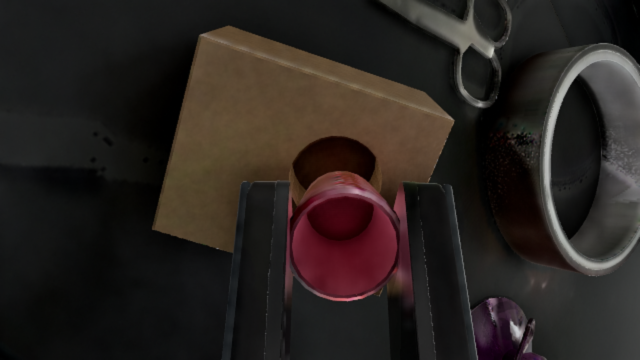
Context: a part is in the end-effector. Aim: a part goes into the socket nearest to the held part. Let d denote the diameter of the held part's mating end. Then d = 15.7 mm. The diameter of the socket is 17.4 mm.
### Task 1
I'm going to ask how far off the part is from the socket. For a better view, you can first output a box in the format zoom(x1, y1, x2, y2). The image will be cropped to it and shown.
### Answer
zoom(240, 140, 440, 340)
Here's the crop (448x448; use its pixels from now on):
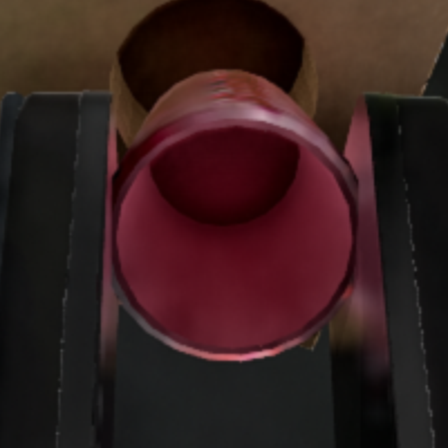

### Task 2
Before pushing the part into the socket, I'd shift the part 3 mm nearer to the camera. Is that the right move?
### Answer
No. Tilt the part's rear end 6 deg further from the camera, pivoting on its leading end. Then make that move, and slide it straight in.
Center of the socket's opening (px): [213, 92]
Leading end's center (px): [223, 147]
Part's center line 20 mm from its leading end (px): [234, 238]
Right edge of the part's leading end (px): [308, 141]
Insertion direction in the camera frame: [0.01, -0.34, 0.94]
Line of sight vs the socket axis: 20 deg
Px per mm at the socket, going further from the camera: 11.3
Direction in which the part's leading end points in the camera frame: [0.00, -0.24, 0.97]
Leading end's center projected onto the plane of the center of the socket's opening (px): [221, 123]
